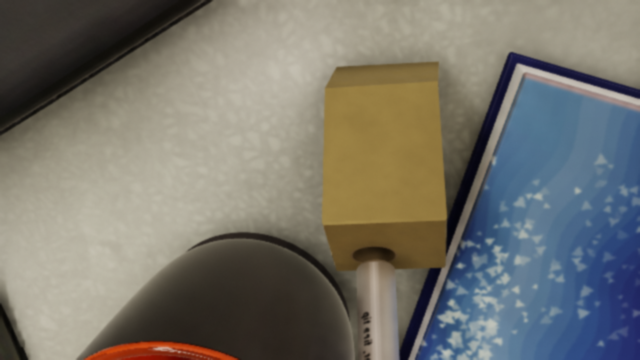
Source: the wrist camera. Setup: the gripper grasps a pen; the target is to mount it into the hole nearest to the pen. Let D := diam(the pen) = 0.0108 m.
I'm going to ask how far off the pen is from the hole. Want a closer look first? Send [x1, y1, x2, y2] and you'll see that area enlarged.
[300, 200, 460, 360]
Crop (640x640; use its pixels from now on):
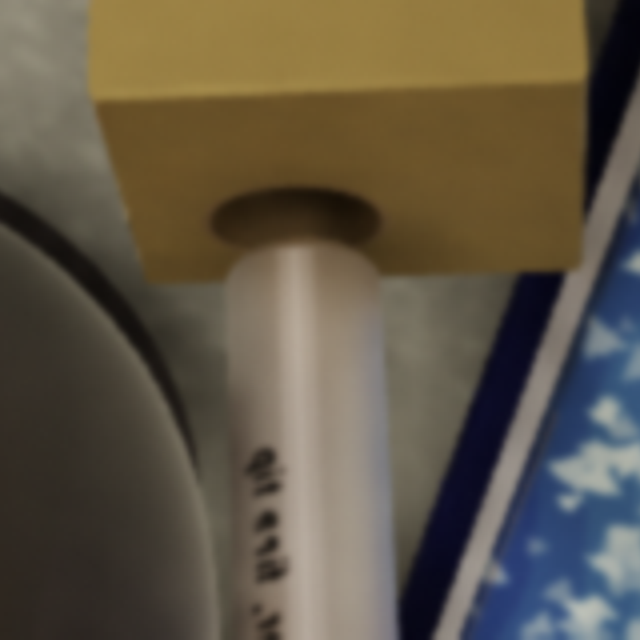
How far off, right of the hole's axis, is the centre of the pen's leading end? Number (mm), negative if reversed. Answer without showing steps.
0.4
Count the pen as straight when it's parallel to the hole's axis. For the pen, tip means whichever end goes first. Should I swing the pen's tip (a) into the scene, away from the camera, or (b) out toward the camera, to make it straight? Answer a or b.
b
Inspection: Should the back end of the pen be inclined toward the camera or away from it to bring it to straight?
The back end should be inclined 6° away from the camera.
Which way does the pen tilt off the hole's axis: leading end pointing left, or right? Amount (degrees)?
left, 1°
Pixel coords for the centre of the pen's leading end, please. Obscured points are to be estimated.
(302, 268)
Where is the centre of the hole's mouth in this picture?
(295, 222)
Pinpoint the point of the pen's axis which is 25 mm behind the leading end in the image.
(314, 605)
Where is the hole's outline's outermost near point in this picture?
(295, 187)
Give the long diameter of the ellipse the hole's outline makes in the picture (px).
173 px
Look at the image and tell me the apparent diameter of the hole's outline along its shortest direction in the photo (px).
68 px
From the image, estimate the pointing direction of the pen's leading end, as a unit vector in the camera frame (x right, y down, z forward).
[0.01, -0.82, 0.58]
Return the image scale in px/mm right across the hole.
14.1
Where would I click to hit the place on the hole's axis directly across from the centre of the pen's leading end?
(296, 267)
